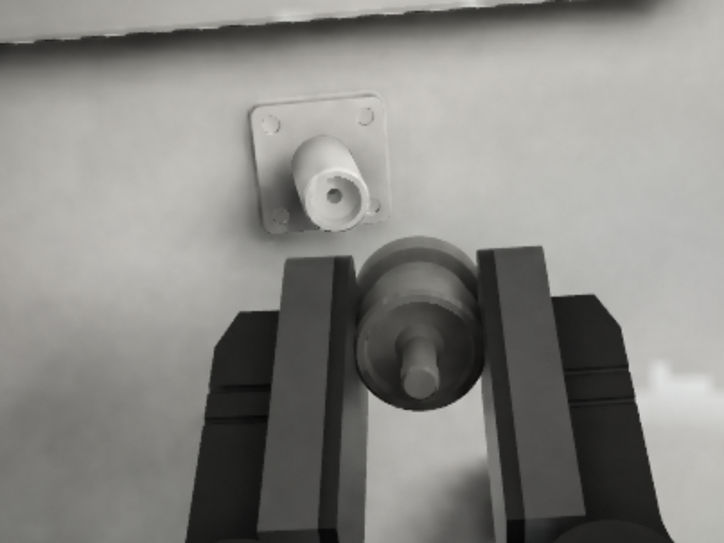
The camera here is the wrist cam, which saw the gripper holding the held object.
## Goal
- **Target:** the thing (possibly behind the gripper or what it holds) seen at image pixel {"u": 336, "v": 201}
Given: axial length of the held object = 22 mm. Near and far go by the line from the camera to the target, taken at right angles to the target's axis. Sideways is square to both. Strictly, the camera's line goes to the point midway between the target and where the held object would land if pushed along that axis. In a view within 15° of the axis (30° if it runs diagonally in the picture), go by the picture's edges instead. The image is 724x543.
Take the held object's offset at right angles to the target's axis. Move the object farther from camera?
No

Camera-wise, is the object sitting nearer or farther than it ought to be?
farther

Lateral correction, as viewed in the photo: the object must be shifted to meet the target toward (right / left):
Left

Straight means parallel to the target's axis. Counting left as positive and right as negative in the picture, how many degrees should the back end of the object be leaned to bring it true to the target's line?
-10°

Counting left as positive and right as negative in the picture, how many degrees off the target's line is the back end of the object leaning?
10°

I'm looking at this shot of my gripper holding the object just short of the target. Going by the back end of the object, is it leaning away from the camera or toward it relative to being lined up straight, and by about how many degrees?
Toward the camera, 4°

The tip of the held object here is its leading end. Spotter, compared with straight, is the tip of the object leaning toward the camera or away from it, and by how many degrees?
Away from the camera, 4°

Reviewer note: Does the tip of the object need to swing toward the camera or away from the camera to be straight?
The tip needs to swing 4° toward the camera.
